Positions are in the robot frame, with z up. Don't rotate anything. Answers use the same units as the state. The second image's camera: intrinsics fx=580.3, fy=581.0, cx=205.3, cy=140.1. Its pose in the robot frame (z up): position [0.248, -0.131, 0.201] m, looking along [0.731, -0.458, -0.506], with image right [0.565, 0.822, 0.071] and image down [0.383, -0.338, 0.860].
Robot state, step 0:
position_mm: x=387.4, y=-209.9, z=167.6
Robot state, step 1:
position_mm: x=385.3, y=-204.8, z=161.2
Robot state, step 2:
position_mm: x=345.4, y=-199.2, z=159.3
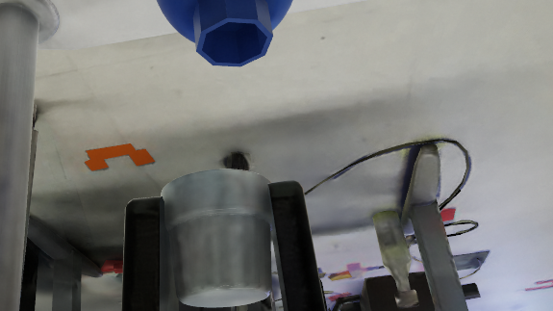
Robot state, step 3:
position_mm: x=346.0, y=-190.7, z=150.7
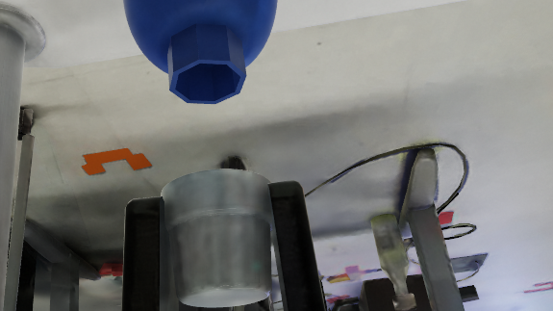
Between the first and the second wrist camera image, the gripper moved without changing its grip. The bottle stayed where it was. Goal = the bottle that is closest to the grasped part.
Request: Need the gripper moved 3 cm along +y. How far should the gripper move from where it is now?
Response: x=0.0, y=30.0, z=0.0
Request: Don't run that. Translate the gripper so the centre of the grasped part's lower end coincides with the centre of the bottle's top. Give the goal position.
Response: x=347.5, y=-191.5, z=120.3
